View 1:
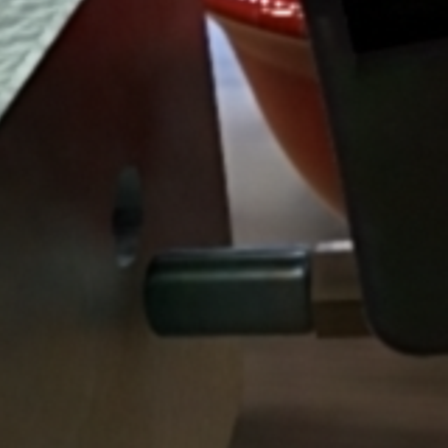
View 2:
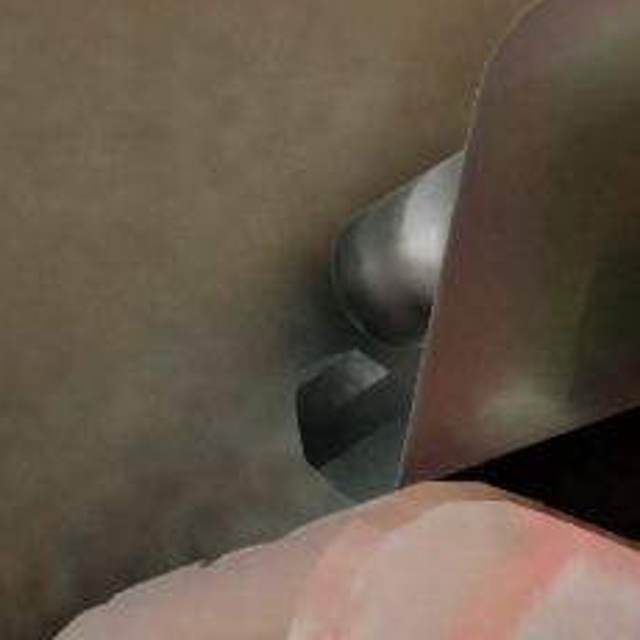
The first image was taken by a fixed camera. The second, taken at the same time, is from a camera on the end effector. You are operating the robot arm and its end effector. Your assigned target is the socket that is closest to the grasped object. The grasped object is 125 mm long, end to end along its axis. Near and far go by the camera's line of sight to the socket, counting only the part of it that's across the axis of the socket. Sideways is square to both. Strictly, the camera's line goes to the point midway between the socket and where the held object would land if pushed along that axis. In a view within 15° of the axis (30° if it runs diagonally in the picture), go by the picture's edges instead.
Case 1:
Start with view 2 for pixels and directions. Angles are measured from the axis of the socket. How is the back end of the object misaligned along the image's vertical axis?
Tilted down
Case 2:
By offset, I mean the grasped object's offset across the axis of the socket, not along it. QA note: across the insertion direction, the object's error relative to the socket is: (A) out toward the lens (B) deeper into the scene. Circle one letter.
B
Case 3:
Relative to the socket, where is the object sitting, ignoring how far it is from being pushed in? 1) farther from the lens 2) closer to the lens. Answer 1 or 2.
1
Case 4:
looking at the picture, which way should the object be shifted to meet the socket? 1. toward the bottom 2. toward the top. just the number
1
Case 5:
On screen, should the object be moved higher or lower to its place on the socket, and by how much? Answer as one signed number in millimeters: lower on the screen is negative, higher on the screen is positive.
-5.0 mm
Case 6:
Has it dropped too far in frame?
No
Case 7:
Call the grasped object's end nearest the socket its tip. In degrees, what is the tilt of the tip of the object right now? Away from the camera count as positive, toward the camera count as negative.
+4°
